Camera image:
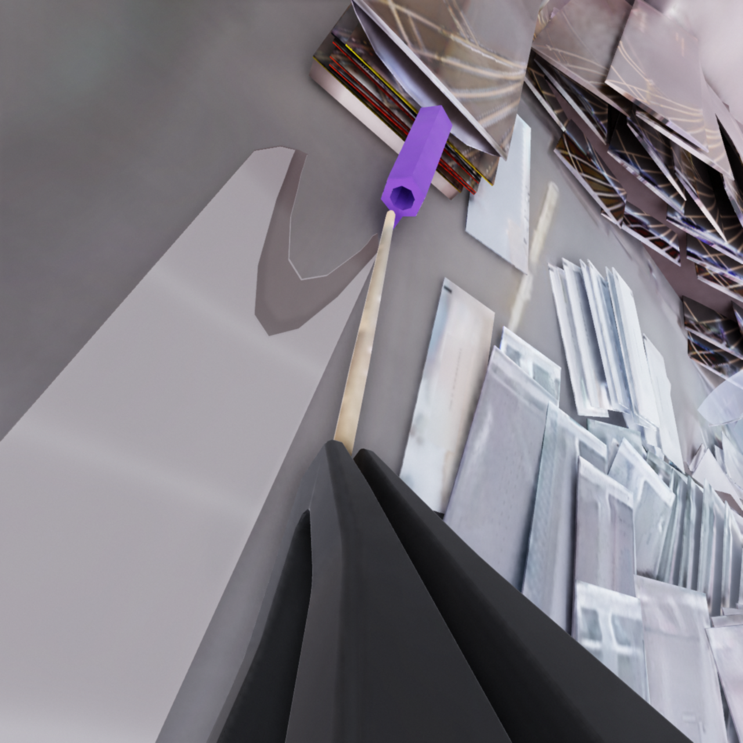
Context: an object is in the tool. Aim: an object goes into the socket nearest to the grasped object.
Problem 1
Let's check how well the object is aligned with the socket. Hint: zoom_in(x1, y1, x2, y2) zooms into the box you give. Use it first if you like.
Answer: zoom_in(330, 150, 440, 260)
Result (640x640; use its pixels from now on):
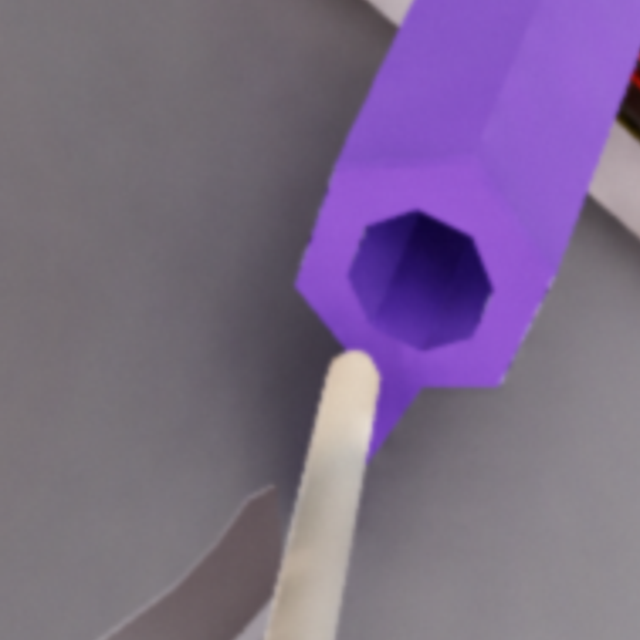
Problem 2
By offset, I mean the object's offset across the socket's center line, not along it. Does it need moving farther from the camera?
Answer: No.
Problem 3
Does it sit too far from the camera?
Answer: Yes.
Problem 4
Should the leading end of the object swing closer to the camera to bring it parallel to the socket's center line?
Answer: Yes
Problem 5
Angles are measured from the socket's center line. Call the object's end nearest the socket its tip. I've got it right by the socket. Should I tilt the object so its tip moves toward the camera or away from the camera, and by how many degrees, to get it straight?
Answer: Tip toward the camera, 2°
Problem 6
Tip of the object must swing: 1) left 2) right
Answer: 2
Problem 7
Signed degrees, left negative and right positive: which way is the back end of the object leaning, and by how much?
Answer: +8°
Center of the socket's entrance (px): (419, 283)
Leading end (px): (356, 365)
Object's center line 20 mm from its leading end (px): (304, 611)
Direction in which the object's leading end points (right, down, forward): [0.17, -0.90, 0.41]
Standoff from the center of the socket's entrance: 2.7 mm
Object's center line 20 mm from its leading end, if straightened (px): (253, 601)
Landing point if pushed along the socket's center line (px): (368, 335)
